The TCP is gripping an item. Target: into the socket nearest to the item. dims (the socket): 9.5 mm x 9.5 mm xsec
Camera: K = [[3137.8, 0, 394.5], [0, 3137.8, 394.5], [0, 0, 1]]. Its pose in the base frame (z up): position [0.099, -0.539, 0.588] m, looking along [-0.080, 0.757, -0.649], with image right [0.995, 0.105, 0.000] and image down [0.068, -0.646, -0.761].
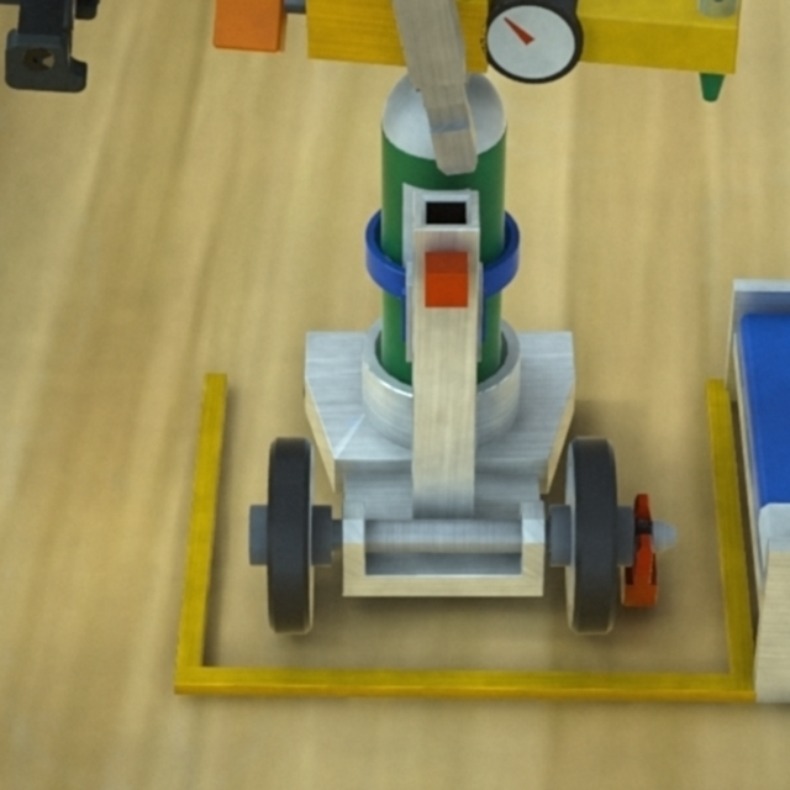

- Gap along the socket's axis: 11.3 mm
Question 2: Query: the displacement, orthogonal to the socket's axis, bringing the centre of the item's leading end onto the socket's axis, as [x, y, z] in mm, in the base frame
[-2.7, -2.4, 0.0]
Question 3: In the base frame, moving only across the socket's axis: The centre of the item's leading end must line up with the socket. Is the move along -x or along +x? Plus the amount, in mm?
-x, 2.7 mm
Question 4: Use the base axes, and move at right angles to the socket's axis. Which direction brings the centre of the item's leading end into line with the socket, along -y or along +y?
-y
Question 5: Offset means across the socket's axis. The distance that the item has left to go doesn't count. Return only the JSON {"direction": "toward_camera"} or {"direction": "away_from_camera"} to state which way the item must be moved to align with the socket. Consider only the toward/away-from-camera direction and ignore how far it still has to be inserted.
{"direction": "toward_camera"}
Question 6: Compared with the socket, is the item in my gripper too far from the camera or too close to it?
It's too far from the camera.
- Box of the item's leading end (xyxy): [443, 151, 476, 177]
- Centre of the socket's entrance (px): x=446, y=209
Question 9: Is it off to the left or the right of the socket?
right
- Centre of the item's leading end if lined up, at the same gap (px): x=446, y=169
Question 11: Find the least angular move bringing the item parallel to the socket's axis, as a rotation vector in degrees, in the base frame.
[-10, 9, 0]
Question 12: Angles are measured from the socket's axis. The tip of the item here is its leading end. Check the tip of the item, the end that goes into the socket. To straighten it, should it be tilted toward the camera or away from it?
Toward the camera
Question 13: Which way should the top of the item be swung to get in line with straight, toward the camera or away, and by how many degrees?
Away from the camera, 9°
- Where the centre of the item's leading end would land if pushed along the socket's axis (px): x=459, y=204
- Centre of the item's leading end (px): x=459, y=164
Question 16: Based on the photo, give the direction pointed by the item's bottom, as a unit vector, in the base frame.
[0.15, 0.17, -0.97]
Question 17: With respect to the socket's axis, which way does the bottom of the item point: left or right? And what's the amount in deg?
Right, 9°
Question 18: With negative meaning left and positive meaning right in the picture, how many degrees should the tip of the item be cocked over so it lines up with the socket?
-9°
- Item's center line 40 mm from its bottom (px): x=431, y=35
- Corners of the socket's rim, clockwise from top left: x=423, y=196, x=468, y=196, x=469, y=223, x=423, y=223
